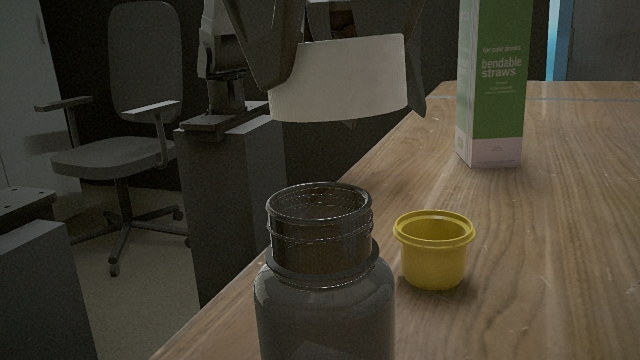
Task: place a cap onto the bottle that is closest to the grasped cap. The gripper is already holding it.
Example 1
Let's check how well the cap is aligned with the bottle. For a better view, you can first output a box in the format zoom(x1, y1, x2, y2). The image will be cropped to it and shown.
zoom(210, 0, 510, 300)
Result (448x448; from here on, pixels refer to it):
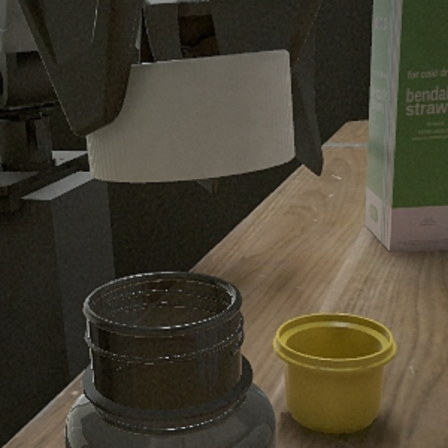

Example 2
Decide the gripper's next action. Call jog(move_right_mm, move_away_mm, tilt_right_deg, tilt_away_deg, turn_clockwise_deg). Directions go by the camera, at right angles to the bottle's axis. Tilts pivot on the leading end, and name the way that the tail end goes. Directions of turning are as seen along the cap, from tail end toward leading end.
jog(-7.1, 9.2, 2, -4, 0)
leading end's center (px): (192,163)
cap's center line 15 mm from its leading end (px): (184,80)
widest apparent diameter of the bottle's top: 160 px
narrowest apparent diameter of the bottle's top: 58 px
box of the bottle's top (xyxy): [82, 270, 242, 329]
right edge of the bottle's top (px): (242,292)
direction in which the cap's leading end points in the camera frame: [0.10, 0.96, 0.27]
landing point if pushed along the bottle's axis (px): (198,312)
